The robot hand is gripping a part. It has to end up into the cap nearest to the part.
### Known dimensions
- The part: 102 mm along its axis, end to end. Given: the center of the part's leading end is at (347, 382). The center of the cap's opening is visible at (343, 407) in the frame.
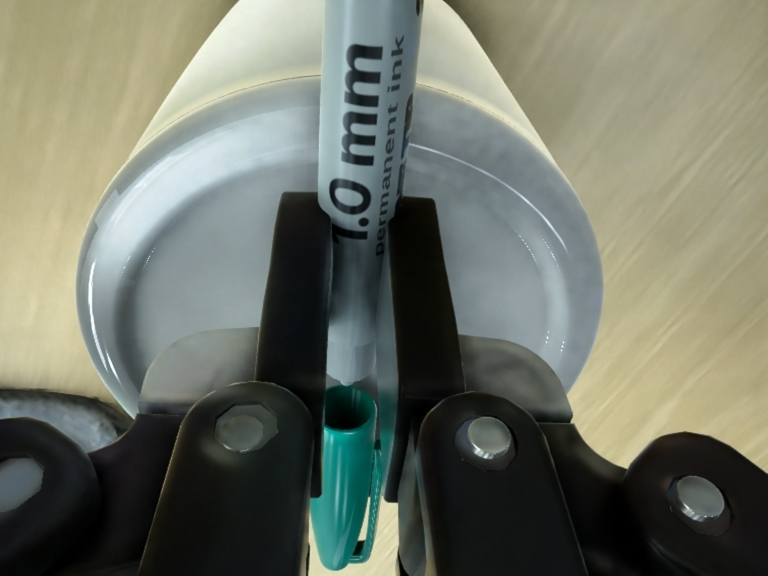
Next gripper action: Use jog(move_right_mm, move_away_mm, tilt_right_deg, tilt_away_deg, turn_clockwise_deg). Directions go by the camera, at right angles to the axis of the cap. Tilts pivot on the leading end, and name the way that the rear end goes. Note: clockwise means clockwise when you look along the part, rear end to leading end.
jog(-0.3, 0.3, 0, 9, 0)
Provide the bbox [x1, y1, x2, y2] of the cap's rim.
[314, 387, 372, 429]
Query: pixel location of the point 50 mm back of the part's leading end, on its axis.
(362, 151)
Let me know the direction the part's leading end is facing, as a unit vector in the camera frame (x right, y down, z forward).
[-0.08, 0.69, 0.72]
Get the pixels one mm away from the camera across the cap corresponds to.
4.0
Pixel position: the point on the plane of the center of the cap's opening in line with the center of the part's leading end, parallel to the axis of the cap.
(345, 409)
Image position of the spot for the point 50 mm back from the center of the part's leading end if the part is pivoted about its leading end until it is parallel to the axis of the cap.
(361, 122)
